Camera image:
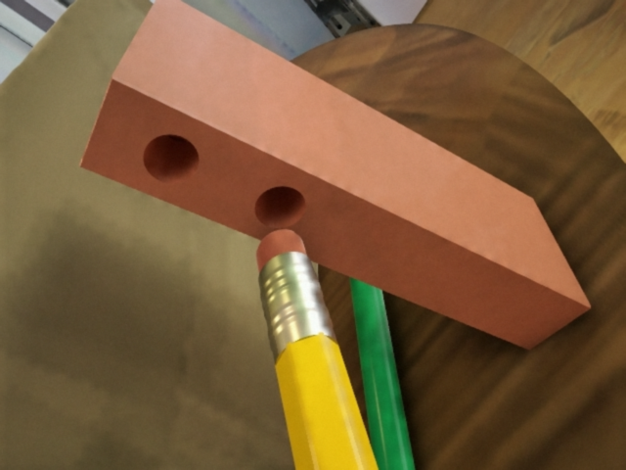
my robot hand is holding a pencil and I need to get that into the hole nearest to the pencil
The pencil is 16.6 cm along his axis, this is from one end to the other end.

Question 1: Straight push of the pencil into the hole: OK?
Not yet. Tilt the pencil's back end 11° to the left and 3° away from the viewer, pivoting on its leading end. Move the pencil 3 mm away from the viewer. Then push it straight in.
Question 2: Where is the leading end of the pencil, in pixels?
(278, 245)
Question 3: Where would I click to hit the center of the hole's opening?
(280, 207)
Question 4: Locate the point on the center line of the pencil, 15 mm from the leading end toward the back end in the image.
(300, 331)
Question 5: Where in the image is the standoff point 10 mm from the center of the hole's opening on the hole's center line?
(278, 253)
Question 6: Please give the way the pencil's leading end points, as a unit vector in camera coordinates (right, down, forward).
[-0.22, -0.63, 0.74]
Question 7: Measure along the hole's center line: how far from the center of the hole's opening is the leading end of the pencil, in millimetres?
11 mm
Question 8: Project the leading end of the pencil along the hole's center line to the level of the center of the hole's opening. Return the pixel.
(279, 194)
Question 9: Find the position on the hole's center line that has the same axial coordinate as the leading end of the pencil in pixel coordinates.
(278, 259)
